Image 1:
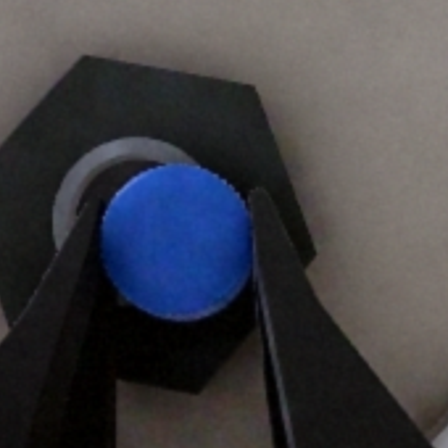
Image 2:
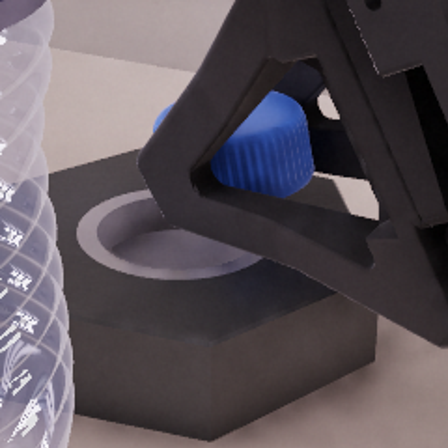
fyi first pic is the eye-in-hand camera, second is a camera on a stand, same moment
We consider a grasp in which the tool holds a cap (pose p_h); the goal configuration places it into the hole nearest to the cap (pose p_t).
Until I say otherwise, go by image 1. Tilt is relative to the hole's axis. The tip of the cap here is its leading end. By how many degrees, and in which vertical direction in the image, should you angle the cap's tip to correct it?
7.3° up
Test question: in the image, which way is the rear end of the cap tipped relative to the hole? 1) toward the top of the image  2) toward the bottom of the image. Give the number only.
1
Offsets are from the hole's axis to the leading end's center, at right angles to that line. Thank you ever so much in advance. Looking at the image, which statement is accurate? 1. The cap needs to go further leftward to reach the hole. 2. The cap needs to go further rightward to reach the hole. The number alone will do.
1
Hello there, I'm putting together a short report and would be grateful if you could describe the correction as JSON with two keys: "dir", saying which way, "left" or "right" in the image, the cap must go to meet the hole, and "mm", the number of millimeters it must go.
{"dir": "left", "mm": 10.5}
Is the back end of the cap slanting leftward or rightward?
It slants leftward.
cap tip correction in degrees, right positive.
-3.9
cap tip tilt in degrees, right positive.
3.9
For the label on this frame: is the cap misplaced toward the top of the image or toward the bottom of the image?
Bottom
